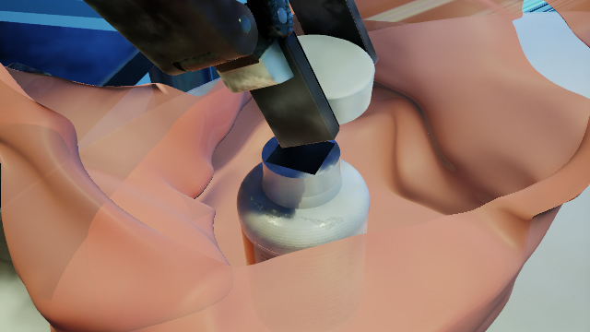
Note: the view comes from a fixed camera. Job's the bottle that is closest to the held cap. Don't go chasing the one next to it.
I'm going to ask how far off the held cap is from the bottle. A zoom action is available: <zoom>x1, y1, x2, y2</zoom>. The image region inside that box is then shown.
<zoom>230, 20, 410, 200</zoom>
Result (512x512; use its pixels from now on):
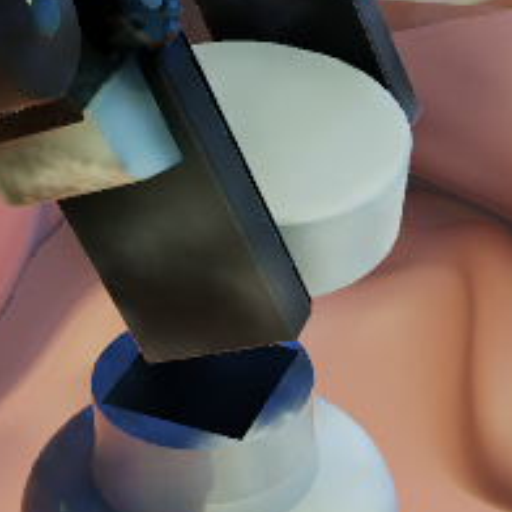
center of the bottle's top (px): [202, 375]
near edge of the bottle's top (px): [203, 449]
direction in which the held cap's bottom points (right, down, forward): [-0.03, 0.72, 0.69]
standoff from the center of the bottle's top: 28 mm
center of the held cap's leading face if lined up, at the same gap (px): [194, 204]
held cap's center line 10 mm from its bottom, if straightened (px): [244, 135]
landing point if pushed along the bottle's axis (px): [249, 375]

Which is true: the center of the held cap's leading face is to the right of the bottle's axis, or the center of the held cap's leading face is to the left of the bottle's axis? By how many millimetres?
7 mm right

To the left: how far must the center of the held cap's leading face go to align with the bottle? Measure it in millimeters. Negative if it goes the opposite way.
+7

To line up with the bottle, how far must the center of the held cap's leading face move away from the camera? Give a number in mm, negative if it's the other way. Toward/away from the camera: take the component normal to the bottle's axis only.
0

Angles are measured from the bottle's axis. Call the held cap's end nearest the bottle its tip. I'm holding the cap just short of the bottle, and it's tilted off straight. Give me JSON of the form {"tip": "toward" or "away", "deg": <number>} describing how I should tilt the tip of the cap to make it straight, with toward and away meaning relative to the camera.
{"tip": "toward", "deg": 4}

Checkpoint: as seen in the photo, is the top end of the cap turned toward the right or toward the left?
right

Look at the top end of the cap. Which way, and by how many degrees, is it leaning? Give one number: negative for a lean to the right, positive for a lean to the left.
-4°
